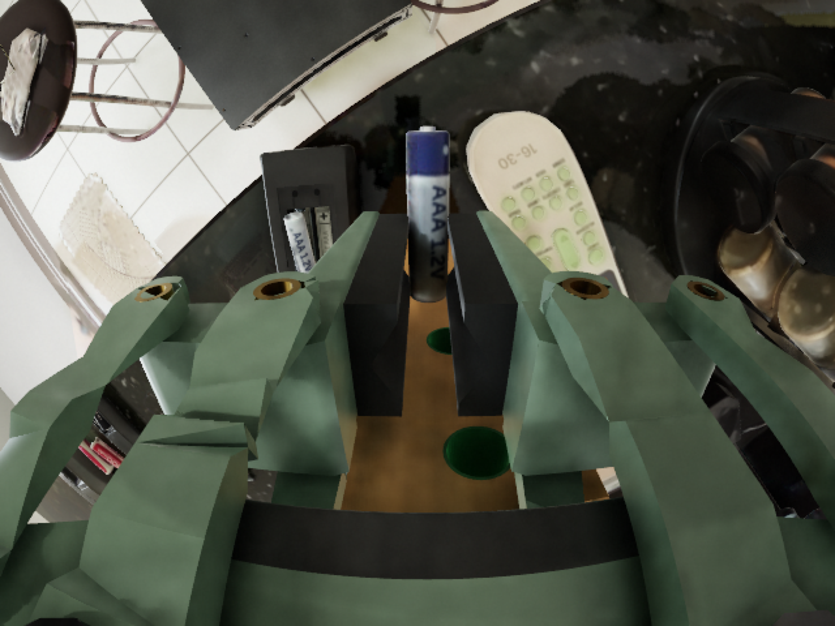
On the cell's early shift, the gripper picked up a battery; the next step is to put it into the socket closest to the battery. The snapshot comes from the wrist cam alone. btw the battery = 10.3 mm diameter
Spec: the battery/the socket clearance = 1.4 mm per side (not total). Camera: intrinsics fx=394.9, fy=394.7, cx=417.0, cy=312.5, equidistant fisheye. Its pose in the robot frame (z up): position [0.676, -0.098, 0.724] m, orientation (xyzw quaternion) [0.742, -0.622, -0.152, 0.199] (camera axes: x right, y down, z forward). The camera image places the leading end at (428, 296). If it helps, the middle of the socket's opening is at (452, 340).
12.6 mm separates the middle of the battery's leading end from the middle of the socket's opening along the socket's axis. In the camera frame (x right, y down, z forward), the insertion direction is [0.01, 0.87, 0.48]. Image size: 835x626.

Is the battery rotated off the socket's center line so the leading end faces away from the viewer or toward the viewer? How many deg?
0°
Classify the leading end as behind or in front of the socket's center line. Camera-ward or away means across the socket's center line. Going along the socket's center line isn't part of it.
Behind
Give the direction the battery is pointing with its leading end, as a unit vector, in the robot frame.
[-0.98, -0.19, 0.00]
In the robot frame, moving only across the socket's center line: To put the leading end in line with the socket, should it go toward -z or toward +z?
+z
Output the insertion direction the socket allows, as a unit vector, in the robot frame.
[-0.98, -0.19, 0.00]
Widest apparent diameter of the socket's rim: 46 px
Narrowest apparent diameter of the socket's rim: 25 px
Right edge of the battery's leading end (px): (447, 296)
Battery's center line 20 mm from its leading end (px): (428, 224)
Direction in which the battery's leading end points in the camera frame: [0.01, 0.87, 0.49]
